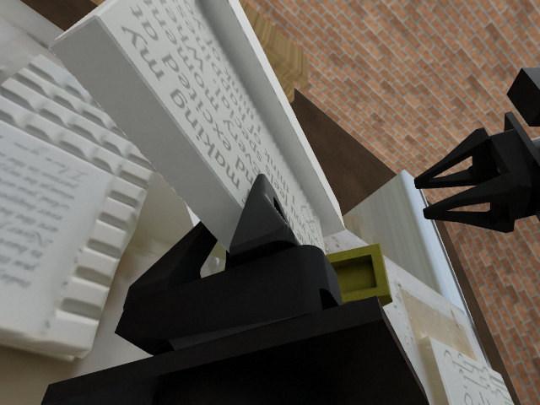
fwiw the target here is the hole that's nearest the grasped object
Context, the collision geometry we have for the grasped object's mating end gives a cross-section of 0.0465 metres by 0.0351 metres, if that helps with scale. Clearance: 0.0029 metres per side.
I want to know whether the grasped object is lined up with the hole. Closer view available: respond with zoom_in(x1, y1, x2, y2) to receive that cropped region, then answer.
zoom_in(180, 50, 440, 310)
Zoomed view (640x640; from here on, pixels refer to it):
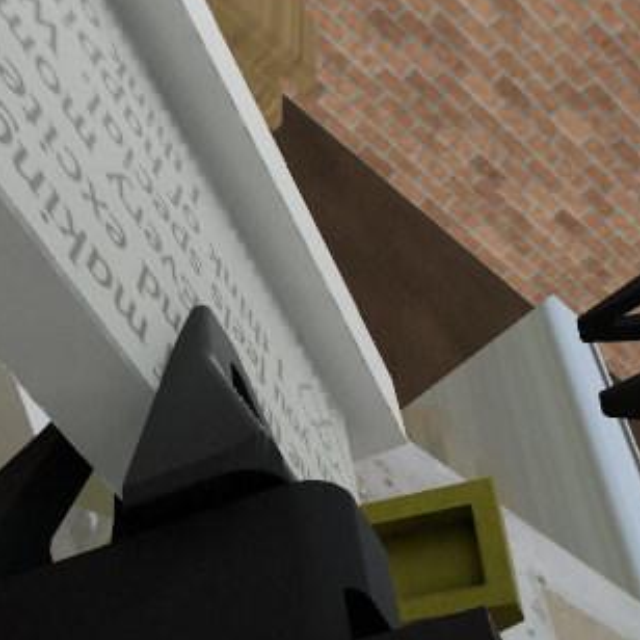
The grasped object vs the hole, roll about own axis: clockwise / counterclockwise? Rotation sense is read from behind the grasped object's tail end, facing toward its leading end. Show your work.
Across its leading end, its midline runs from (284, 451) to (400, 411)
Matched to the hole, that would run from (283, 447) to (400, 415)
So it's rolled about 6° counterclockwise
Answer: Counterclockwise
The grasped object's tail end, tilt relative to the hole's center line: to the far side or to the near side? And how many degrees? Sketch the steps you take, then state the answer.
If it were straight, the grasped object would be seen about 41° from end-on
It's seen about 46° from end-on
Its tail end leans 46 - 41 = 5° to the far side, so its leading end points to the near side
Answer: Far side, 5°
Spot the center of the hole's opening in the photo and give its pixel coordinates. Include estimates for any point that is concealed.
(420, 553)
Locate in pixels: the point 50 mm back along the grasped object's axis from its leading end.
(287, 339)
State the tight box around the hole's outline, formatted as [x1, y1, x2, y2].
[361, 503, 486, 605]
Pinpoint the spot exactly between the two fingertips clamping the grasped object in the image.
(170, 350)
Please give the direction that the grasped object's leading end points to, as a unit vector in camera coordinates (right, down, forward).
[0.44, 0.66, 0.60]
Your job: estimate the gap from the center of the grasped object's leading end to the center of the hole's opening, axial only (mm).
102.6 mm
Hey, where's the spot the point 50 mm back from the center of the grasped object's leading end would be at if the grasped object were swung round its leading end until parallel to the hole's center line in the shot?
(291, 348)
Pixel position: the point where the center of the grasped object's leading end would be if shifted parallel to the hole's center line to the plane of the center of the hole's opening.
(416, 559)
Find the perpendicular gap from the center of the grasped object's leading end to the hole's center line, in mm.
3.3 mm
